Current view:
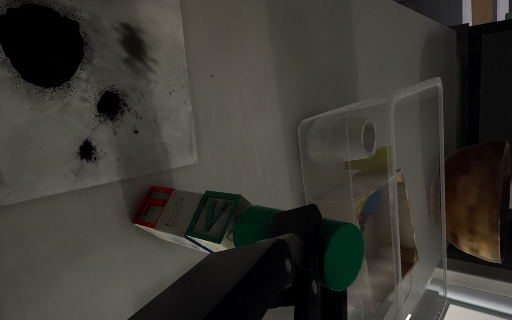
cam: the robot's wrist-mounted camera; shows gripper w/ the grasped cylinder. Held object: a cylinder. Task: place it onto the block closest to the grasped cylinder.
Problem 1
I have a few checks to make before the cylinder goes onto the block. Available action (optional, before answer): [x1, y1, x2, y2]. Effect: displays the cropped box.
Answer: [180, 40, 460, 320]
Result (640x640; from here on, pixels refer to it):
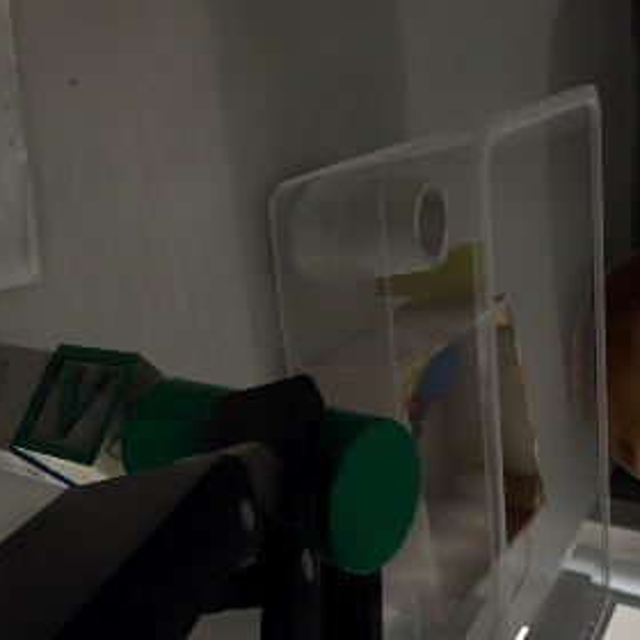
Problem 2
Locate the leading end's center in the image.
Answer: (167, 436)
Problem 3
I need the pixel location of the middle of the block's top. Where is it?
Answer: (151, 433)
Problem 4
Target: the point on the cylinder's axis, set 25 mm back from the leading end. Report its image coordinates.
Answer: (240, 459)
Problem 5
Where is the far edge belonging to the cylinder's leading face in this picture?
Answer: (209, 445)
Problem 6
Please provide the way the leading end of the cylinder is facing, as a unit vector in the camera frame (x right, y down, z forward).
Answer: [-0.64, -0.04, 0.76]
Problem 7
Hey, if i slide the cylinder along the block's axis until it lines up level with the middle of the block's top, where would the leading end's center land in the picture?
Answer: (142, 430)
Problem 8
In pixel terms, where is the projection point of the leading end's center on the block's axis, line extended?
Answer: (176, 439)
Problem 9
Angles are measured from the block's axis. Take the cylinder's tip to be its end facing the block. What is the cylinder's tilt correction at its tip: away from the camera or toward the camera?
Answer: The tip needs 9.6° toward the camera.
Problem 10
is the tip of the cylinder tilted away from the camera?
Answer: yes
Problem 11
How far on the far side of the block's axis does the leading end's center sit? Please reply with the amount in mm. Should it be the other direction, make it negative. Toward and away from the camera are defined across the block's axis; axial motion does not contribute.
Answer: -4
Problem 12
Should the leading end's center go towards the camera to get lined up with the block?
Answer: no
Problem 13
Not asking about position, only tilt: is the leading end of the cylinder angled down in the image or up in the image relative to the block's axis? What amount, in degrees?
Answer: 3.4 degrees up
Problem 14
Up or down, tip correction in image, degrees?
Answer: Down 3.4°
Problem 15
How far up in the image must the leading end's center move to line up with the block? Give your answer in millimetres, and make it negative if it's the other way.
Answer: 0
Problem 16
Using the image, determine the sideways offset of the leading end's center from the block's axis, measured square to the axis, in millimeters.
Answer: 4
